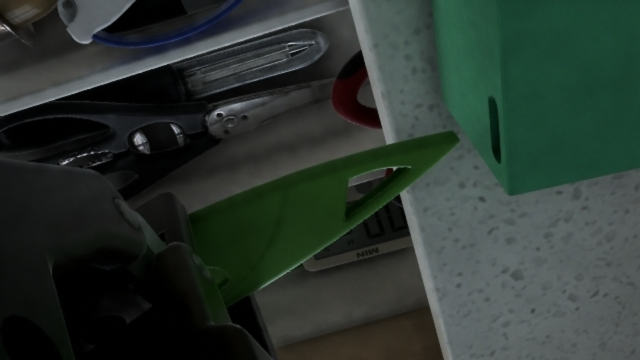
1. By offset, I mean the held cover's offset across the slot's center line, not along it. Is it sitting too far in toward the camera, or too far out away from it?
Too far out away from it
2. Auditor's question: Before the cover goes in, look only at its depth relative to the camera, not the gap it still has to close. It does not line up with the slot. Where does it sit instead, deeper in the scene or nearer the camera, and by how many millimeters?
Deeper in the scene, 2.6 mm
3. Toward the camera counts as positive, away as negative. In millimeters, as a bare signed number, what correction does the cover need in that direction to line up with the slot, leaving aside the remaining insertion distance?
2.6
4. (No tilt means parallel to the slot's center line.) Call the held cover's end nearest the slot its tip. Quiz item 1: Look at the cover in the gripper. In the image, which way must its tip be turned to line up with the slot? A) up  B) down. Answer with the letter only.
B
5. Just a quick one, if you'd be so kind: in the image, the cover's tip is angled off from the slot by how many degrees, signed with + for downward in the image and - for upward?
-14°
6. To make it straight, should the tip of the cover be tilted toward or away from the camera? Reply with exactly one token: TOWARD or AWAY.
AWAY
